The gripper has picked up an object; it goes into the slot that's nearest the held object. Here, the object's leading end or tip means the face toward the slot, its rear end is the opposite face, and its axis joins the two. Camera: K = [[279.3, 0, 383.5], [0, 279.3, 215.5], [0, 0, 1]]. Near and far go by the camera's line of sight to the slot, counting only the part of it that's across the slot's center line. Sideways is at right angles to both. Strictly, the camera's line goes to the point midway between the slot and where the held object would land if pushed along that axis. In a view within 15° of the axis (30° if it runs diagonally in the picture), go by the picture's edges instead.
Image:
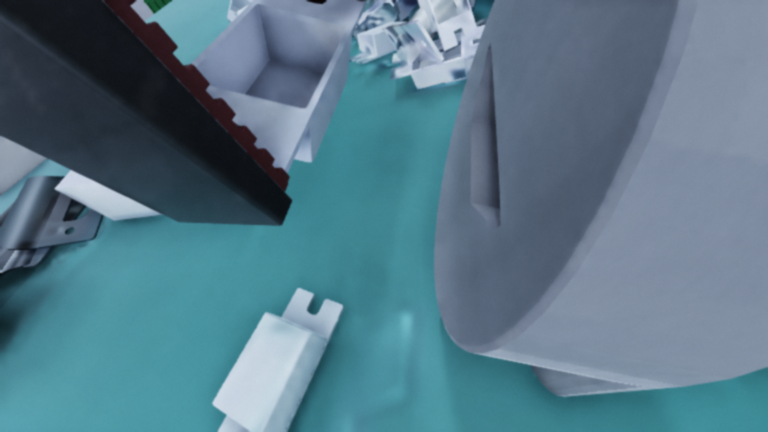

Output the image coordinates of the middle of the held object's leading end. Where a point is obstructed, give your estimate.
(337, 92)

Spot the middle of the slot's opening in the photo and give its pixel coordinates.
(481, 135)

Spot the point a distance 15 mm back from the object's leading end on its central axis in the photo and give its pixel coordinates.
(273, 79)

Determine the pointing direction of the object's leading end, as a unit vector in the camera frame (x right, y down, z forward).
[0.98, 0.20, -0.01]

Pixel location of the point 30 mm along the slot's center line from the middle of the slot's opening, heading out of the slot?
(365, 113)

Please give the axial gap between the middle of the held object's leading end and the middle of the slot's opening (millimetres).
36.3

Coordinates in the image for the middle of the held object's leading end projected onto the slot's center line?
(341, 109)

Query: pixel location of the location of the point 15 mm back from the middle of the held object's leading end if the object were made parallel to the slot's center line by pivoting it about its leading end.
(273, 80)

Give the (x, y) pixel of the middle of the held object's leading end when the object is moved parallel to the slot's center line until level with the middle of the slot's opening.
(492, 120)

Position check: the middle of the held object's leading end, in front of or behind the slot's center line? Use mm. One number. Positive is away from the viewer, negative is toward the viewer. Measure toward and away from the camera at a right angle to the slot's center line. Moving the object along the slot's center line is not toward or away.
-6.1

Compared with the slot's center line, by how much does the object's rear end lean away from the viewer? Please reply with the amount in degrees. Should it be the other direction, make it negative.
-0.8

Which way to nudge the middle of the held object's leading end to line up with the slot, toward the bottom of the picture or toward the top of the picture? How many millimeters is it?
3.6 mm down

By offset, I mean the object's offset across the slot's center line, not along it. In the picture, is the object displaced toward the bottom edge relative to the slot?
No

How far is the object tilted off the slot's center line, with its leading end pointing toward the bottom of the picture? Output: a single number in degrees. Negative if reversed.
+0.9
